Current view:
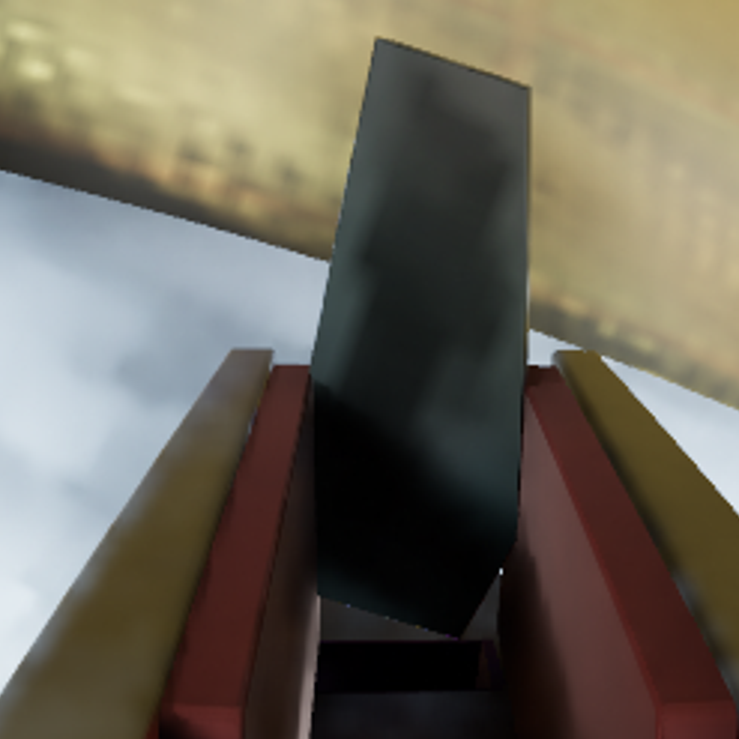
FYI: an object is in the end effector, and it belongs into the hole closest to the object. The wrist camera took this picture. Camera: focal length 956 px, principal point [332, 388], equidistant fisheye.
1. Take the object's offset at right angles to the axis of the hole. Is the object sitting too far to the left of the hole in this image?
No
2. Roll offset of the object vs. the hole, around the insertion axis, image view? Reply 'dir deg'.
cw 17.4
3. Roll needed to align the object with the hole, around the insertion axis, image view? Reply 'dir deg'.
ccw 17.4
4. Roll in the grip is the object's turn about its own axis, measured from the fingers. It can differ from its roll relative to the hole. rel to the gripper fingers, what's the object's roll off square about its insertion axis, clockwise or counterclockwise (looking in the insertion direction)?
clockwise
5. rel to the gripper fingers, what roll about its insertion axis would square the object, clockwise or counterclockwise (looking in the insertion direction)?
counterclockwise
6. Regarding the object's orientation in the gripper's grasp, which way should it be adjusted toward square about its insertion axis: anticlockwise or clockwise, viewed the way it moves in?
Anticlockwise
